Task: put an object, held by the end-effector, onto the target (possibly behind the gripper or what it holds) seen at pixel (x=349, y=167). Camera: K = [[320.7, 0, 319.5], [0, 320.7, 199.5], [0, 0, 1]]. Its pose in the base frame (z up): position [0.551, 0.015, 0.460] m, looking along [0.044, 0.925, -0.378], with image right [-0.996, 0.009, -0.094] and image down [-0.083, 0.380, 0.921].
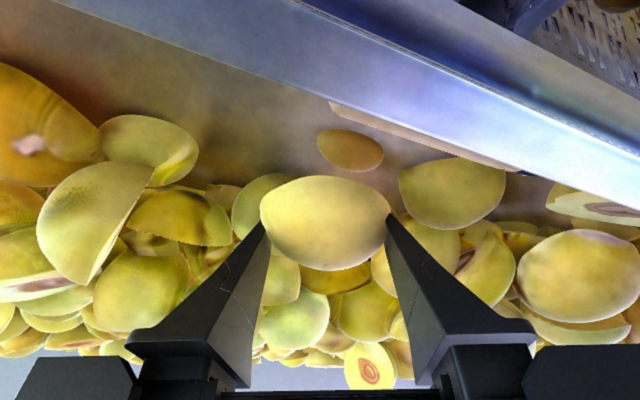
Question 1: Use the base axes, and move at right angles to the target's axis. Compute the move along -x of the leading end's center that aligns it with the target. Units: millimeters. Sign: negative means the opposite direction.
10.1
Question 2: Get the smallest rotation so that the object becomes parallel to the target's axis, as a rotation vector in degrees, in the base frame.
[-13, 7, 0]
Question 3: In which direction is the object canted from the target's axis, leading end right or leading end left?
left
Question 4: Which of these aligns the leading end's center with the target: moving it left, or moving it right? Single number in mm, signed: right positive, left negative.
10.1
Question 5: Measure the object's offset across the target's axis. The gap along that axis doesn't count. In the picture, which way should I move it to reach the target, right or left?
right
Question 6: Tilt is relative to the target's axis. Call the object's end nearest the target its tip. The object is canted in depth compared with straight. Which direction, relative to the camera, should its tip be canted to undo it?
Toward the camera
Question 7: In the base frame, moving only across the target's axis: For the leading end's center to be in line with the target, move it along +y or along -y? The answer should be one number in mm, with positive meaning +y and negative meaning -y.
-3.6
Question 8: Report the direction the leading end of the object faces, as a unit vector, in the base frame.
[0.13, 0.22, -0.97]
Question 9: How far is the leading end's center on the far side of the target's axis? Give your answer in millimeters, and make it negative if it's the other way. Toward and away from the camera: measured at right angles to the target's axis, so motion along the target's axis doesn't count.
3.4
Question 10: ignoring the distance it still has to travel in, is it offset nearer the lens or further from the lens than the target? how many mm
further from the lens, 3.4 mm
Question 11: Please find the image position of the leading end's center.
(326, 213)
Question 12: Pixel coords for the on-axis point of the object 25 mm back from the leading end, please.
(328, 257)
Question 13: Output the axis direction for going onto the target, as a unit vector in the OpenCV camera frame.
[0.09, -0.92, 0.38]
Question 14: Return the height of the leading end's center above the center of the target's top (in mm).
26.8 mm
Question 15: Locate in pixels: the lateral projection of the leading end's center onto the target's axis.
(346, 213)
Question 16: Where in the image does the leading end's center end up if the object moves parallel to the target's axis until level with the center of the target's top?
(330, 168)
